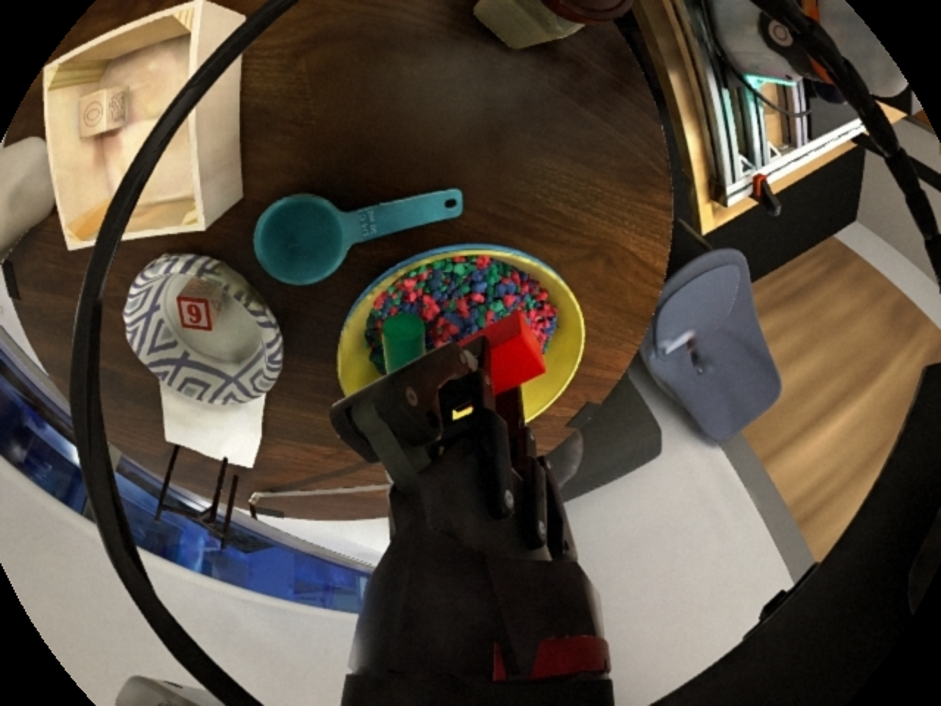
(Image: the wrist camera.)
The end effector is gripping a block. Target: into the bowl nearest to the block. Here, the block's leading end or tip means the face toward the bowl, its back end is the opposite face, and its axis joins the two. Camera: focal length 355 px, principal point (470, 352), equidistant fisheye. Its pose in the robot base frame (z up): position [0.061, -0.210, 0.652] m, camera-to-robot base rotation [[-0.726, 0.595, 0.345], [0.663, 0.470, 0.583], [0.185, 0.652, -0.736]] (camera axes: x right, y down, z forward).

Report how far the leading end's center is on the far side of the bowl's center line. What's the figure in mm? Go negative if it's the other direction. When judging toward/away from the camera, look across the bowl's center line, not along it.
-24
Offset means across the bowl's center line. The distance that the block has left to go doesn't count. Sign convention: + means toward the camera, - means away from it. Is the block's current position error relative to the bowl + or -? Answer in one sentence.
The error is +.
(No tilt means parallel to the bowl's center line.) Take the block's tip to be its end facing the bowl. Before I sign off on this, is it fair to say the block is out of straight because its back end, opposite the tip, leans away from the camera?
No
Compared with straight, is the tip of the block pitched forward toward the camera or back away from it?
The tip is pitched back away from the camera.
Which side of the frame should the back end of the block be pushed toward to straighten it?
Right
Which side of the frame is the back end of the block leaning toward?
Left
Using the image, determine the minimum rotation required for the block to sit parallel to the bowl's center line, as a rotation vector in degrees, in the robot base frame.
[-15, -5, 0]
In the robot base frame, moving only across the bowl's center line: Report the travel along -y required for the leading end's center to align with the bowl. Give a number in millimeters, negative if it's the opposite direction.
-13
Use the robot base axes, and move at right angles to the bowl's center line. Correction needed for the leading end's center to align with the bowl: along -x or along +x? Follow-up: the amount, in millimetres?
+x, 26 mm
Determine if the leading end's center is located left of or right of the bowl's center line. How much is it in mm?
right, 16 mm
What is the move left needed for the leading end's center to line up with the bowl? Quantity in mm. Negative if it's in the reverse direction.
16
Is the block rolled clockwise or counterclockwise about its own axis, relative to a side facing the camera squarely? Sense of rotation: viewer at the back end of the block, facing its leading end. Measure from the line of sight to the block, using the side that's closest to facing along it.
counterclockwise
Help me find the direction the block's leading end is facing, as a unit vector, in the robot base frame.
[-0.08, 0.26, -0.96]
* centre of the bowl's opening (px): (466, 368)
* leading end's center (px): (487, 349)
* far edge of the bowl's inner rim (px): (488, 433)
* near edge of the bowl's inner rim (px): (431, 261)
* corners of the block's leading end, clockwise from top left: (434, 353), (518, 308), (541, 345), (461, 385)
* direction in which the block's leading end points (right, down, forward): [0.05, -0.56, 0.83]
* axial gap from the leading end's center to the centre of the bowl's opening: 14 mm
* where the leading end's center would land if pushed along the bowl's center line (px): (483, 335)
